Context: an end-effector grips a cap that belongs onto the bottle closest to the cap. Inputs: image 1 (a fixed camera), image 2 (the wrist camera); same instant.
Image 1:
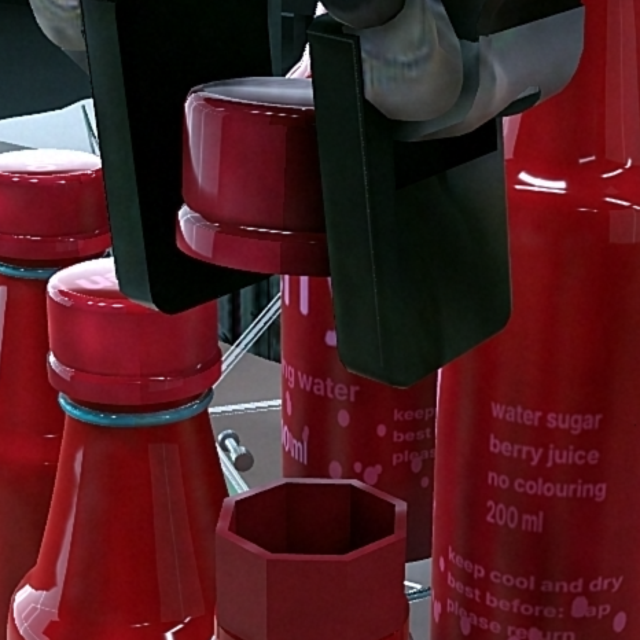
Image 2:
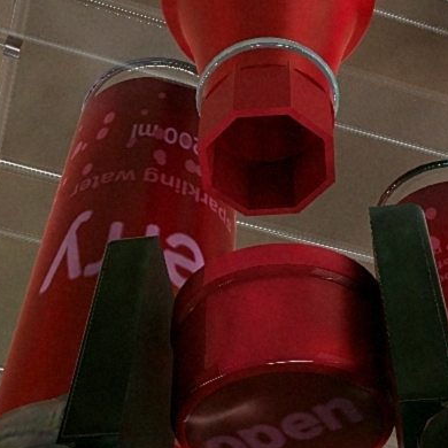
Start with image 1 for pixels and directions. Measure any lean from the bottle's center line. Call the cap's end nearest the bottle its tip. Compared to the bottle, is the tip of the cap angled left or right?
Left.

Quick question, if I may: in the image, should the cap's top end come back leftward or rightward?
It should come back 2° leftward.

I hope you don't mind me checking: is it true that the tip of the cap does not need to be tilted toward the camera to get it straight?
Yes

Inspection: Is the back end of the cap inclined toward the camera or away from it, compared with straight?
The back end is inclined 4° away from the camera.

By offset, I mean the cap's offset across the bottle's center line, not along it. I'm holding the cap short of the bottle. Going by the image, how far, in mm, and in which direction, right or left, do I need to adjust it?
0.8 mm, right

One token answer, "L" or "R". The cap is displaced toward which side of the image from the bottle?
L

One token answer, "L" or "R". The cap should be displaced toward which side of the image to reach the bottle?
R

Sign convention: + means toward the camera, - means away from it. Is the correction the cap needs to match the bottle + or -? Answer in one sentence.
The correction is +.

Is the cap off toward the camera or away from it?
away

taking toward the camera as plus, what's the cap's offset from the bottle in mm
-1.6 mm
